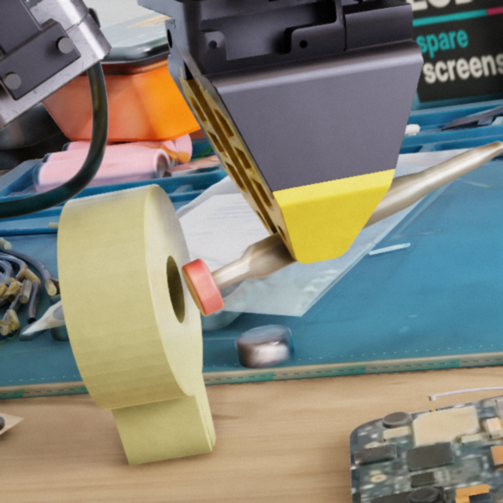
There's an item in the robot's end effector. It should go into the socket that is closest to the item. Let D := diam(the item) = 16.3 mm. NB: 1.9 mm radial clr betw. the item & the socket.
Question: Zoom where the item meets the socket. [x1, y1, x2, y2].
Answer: [160, 220, 340, 400]
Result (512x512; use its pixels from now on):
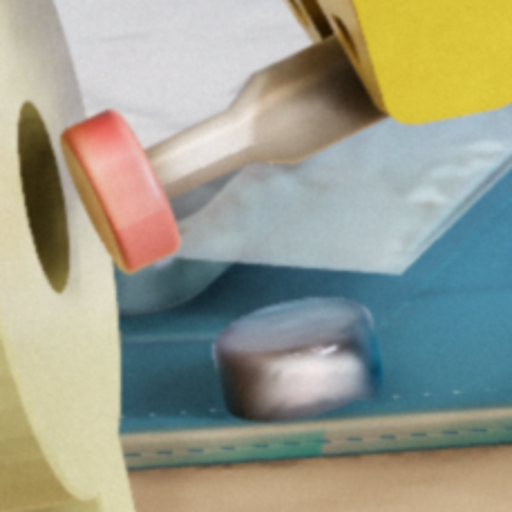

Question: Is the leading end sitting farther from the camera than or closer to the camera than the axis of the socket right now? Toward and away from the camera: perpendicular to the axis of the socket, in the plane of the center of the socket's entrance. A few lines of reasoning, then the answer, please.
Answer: Leading end at (91, 204), socket at (44, 197)
Gap along the axis ≈ 5.1 mm
Pushed straight in, it lands at (43, 213)
Its miss has a component of 3.5 px closer to the camera
Scale that way ≈ 1.99 px/mm
Offset = 3.5 / 1.99 = 1.8 mm
=> Closer

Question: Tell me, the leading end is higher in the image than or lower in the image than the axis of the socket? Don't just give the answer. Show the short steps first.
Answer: Leading end at (91, 204), socket at (44, 197)
Gap along the axis ≈ 5.1 mm
Pushed straight in, it lands at (43, 213)
Its miss has a component of 15.5 px down in the image
Scale that way ≈ 9.69 px/mm
Offset = 15.5 / 9.69 = 1.6 mm
=> Lower

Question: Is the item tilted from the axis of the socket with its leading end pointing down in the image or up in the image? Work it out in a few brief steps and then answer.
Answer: Leading end at (91, 204)
30 mm back along its center line: (351, 81)
If it were straight, that would be at (375, 154)
The difference has a component of 76.2 px up in the image
At about 9.73 px/mm, that's 76.2 / 9.73 = 7.8 mm
Its tail end leans asin(7.8 / 30) = 15° that way, so its leading end points down in the image
=> Down

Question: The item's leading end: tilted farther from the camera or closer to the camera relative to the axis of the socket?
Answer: Closer

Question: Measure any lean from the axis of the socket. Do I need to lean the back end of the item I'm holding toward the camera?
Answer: Yes.

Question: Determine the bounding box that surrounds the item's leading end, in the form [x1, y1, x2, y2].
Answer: [56, 132, 126, 276]

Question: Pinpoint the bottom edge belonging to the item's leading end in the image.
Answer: (125, 276)

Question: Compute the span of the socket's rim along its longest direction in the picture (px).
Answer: 196 px

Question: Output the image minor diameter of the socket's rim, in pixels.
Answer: 40 px

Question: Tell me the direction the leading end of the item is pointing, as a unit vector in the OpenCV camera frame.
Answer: [-0.89, 0.42, -0.15]

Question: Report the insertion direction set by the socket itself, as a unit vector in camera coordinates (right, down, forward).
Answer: [-0.97, 0.17, 0.16]

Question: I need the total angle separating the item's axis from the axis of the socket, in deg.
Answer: 23 degrees
